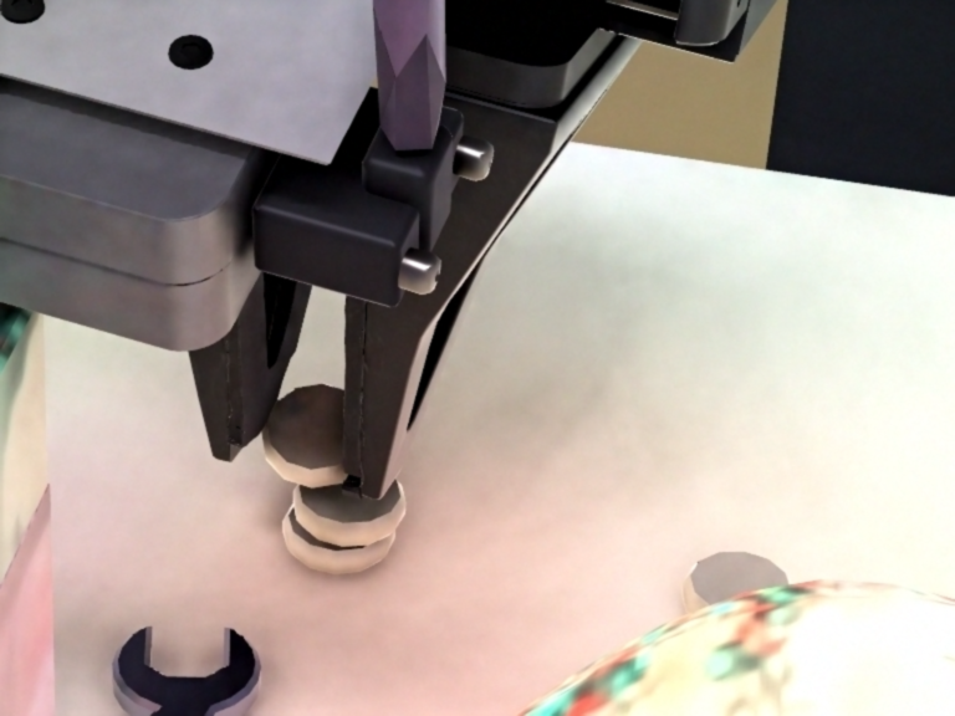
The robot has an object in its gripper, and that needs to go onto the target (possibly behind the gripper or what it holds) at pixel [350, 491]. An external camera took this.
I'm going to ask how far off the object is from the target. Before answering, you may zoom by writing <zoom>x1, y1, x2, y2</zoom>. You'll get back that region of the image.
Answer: <zoom>150, 330, 460, 640</zoom>
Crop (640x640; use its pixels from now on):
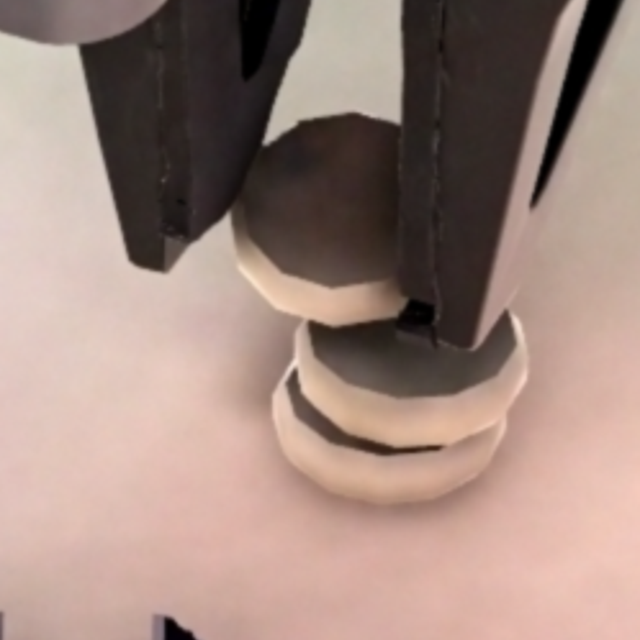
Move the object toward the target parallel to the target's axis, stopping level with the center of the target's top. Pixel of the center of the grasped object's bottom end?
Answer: (345, 293)
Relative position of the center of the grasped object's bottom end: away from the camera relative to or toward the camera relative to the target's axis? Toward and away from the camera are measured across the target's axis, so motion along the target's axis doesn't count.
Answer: Away
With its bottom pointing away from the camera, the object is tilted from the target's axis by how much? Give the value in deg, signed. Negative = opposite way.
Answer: 22
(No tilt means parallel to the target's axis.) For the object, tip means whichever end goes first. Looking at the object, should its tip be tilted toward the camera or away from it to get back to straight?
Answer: toward
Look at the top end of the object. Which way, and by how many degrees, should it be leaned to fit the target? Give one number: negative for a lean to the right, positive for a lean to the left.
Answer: -4°
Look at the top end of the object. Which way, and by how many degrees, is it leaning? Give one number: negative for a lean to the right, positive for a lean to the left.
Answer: +4°
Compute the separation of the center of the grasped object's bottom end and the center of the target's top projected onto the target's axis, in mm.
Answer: 5.4 mm
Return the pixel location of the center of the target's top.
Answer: (412, 333)
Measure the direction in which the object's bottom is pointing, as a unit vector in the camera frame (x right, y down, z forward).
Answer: [0.02, 0.54, 0.84]
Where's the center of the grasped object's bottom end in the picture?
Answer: (347, 232)
